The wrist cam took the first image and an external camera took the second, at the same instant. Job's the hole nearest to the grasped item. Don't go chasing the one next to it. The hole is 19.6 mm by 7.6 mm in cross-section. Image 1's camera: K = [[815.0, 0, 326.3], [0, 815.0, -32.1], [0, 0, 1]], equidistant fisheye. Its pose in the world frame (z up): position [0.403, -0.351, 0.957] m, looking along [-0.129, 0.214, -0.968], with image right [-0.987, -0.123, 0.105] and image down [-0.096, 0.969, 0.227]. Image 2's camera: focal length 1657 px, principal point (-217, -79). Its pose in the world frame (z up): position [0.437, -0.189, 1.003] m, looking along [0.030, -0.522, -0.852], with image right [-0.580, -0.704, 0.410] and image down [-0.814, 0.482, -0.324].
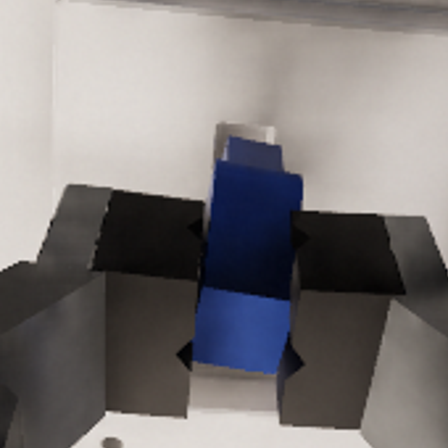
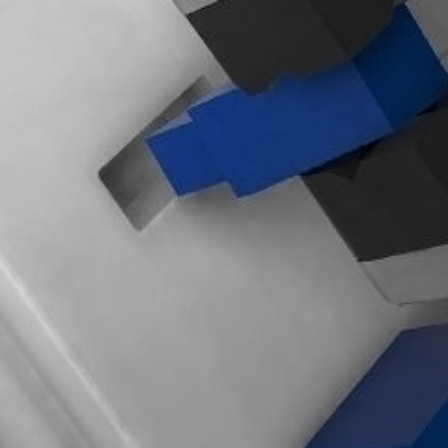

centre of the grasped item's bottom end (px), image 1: (239, 204)
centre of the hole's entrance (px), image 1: (239, 191)
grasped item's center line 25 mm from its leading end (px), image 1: (240, 327)
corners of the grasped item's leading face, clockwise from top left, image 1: (228, 135), (282, 145), (250, 266), (199, 257)
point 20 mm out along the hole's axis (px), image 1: (241, 276)
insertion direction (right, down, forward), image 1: [-0.10, -0.23, 0.97]
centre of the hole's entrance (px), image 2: (173, 150)
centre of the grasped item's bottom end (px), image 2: (218, 128)
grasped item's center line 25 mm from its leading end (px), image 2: (391, 67)
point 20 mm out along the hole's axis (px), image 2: (300, 107)
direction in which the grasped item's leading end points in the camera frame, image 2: [-0.41, 0.33, 0.85]
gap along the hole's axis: 6.3 mm
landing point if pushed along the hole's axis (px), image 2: (181, 141)
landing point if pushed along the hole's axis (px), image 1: (239, 180)

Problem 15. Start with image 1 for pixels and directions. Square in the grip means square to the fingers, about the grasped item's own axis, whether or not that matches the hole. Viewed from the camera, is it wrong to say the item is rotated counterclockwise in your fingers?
Yes

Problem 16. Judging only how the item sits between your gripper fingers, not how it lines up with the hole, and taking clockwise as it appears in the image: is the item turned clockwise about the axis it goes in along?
Yes

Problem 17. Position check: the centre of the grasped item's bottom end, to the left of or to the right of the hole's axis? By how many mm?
0.0 mm

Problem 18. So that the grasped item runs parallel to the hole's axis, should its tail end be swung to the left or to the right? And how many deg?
0°

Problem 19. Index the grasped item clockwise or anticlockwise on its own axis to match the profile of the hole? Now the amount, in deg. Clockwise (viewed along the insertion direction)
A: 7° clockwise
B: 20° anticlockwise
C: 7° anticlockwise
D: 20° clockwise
C

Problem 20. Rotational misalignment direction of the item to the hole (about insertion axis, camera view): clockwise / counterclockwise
clockwise

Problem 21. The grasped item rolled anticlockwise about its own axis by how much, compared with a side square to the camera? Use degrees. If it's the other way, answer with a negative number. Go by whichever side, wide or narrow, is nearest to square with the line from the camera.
-12

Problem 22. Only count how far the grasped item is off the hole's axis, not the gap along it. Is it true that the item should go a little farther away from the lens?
Yes

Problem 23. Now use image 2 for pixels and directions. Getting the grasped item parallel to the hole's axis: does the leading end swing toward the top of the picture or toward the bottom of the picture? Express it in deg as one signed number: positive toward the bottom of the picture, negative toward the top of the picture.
0
